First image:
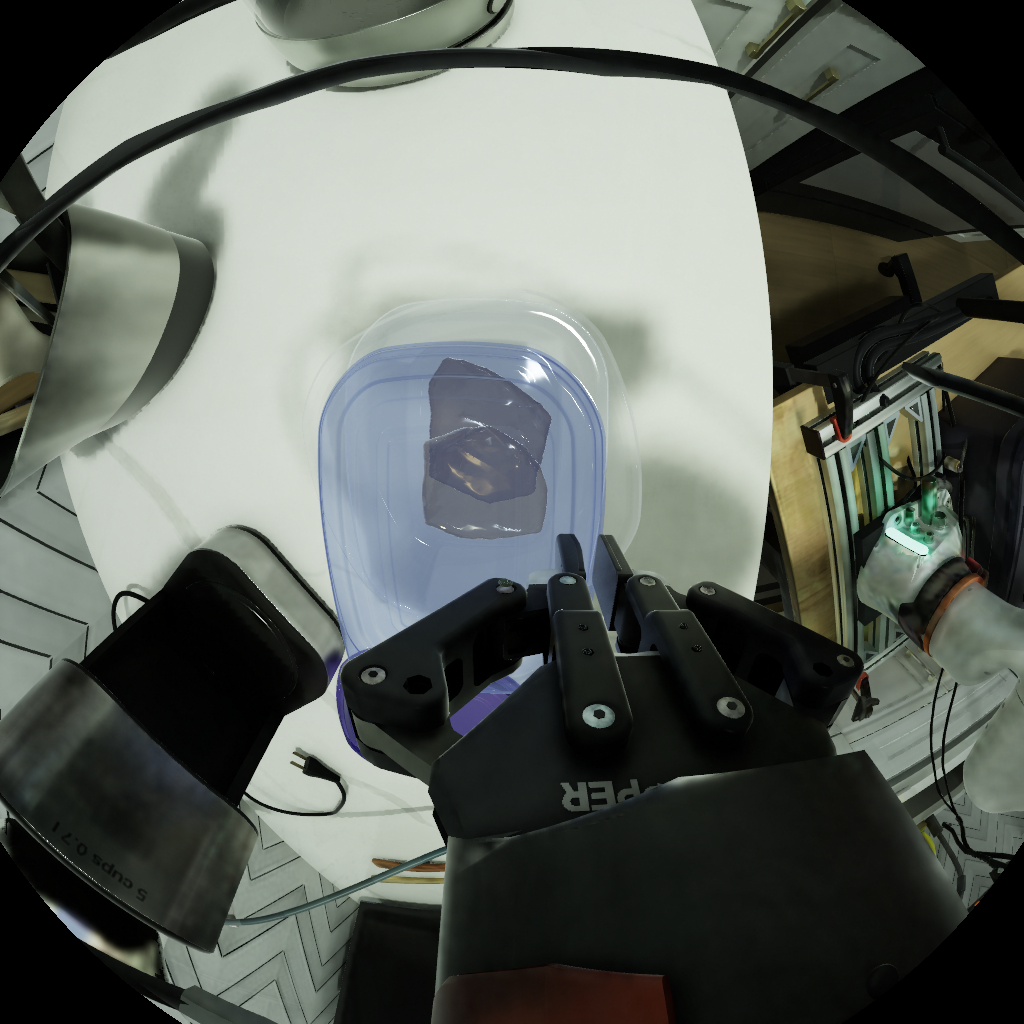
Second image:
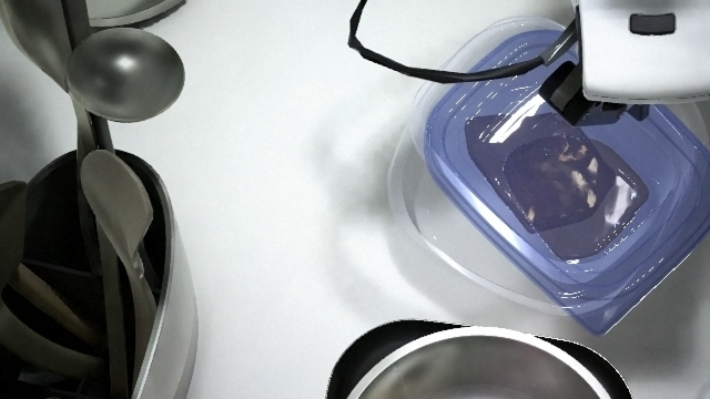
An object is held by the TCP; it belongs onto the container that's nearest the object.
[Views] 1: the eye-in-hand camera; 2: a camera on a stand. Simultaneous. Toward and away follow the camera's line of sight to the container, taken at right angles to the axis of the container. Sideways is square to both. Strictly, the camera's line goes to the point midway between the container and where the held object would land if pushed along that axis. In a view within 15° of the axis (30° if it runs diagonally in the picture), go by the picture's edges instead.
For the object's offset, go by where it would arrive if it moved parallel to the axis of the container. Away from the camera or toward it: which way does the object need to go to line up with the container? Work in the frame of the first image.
toward
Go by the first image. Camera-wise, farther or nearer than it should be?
Farther
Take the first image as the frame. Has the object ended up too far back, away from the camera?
Yes
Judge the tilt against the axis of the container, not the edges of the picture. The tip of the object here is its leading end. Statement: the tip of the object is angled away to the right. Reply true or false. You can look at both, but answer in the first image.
true
